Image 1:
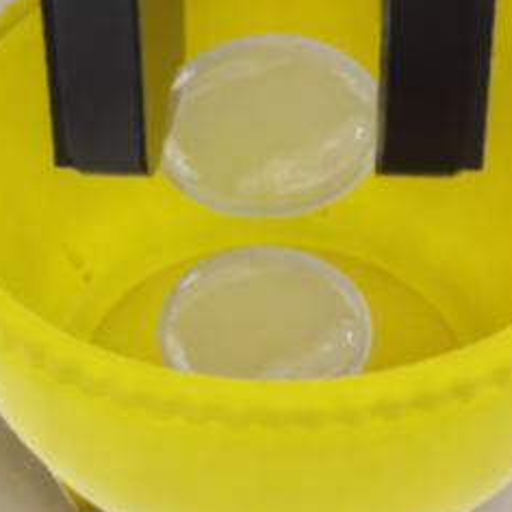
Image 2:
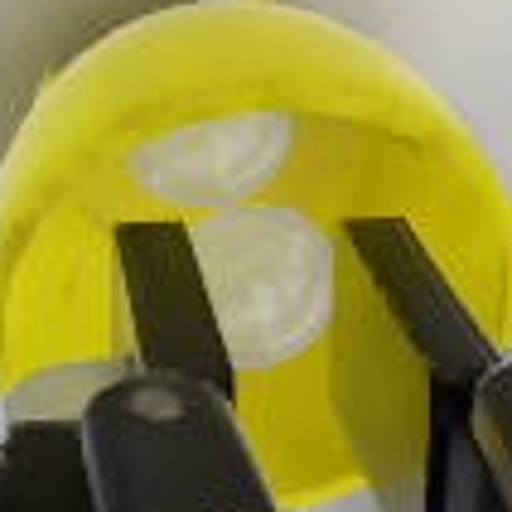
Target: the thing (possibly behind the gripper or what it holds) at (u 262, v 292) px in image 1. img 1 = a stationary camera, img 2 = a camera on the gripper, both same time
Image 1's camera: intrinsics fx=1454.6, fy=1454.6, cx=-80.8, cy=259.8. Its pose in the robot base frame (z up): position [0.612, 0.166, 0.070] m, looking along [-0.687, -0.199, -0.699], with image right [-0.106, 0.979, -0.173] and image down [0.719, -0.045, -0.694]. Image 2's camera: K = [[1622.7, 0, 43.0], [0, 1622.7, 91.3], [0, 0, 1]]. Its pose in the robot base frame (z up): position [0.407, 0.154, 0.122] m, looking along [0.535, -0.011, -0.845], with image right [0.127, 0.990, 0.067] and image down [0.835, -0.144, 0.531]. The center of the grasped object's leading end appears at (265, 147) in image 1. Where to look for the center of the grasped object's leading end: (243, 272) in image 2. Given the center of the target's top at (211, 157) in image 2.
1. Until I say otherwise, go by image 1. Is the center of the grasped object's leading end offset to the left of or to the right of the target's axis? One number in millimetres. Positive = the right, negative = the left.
0.4
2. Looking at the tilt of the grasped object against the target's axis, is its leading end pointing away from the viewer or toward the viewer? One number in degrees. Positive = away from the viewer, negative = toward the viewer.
-1
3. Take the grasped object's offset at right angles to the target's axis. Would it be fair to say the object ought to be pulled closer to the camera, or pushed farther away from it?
pushed
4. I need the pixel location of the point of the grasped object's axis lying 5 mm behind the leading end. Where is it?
(264, 99)
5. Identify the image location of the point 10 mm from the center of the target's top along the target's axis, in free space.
(261, 215)
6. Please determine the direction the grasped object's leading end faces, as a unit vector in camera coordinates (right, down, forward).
[0.17, 0.71, 0.68]
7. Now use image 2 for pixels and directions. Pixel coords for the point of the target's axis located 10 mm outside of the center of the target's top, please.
(225, 208)
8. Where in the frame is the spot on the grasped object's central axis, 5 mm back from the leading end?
(251, 301)
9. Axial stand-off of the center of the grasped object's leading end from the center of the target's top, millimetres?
19.5 mm
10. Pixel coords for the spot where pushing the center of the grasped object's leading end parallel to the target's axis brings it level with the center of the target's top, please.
(215, 168)
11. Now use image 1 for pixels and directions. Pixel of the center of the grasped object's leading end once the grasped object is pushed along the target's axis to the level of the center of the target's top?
(266, 305)
